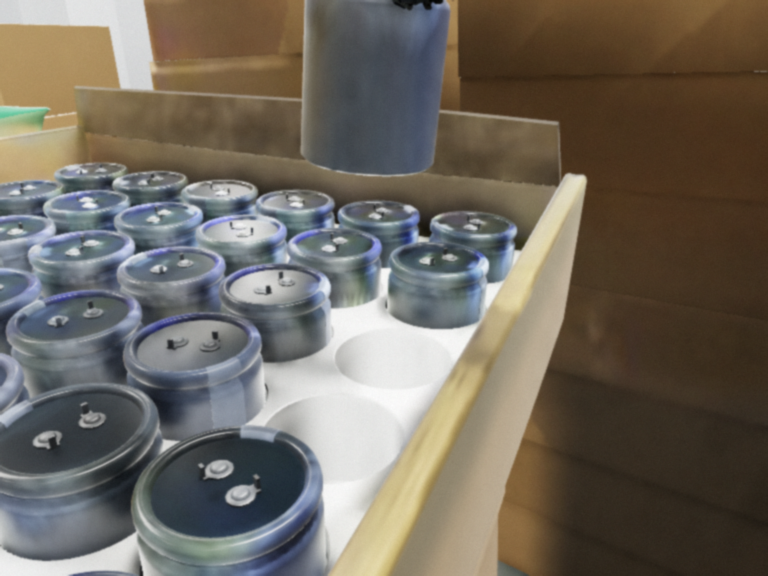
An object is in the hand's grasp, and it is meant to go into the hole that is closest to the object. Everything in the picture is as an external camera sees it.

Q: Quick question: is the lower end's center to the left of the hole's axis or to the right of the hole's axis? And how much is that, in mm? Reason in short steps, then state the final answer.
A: Lower end at [367, 160], hole at [392, 356]
Gap along the axis ≈ 67.4 mm
Pushed straight in, it lands at [365, 361]
Its miss has a component of 27.0 px left
Scale that way ≈ 2.98 px/mm
Offset = 27.0 / 2.98 = 9.1 mm
Answer: 9.1 mm left

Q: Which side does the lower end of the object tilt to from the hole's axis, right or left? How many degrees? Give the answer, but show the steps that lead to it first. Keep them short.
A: Lower end at [367, 160]
30 mm back along its center line: [374, 49]
If it were straight, that would be at [368, 49]
The difference has a component of 6.9 px right
At about 3.71 px/mm, that's 6.9 / 3.71 = 1.9 mm
Its upper end leans asin(1.9 / 30) = 4° that way, so its lower end points left
Answer: 4° left

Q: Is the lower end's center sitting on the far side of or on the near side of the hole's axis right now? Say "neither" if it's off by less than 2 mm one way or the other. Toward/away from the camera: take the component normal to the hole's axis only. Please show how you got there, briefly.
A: Lower end at [367, 160], hole at [392, 356]
Gap along the axis ≈ 67.4 mm
Pushed straight in, it lands at [365, 361]
Its miss has a component of 5.6 px to the near side
Scale that way ≈ 1.54 px/mm
Offset = 5.6 / 1.54 = 3.6 mm
Answer: Near side

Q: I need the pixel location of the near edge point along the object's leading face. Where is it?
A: [365, 176]

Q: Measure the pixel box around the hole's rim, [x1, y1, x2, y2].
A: [334, 328, 450, 388]

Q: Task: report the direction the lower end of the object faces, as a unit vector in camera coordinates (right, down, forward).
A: [-0.08, 0.91, 0.40]
